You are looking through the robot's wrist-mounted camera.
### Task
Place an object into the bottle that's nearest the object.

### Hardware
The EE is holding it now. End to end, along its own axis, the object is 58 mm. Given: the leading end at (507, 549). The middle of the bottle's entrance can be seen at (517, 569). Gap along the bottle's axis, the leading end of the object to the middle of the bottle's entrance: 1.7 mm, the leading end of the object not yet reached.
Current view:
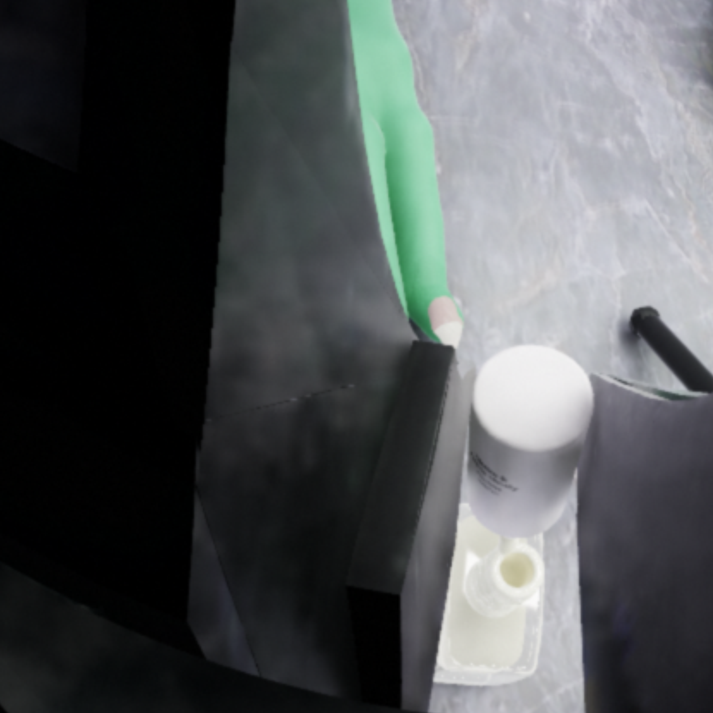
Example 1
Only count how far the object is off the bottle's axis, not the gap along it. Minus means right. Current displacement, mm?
3 mm
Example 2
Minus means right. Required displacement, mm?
-3 mm
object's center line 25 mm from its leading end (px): (515, 497)
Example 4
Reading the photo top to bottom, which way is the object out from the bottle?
Toward the top
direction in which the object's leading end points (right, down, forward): [-0.09, 0.65, 0.76]
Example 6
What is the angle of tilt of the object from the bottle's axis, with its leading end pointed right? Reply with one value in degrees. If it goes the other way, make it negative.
+16.2
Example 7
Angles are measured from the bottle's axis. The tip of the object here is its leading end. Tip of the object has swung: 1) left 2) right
2
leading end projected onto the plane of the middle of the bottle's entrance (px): (504, 551)
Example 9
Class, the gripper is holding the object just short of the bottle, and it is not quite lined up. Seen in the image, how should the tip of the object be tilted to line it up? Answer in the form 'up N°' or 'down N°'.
up 1.7°
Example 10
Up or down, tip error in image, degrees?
Down 1.7°
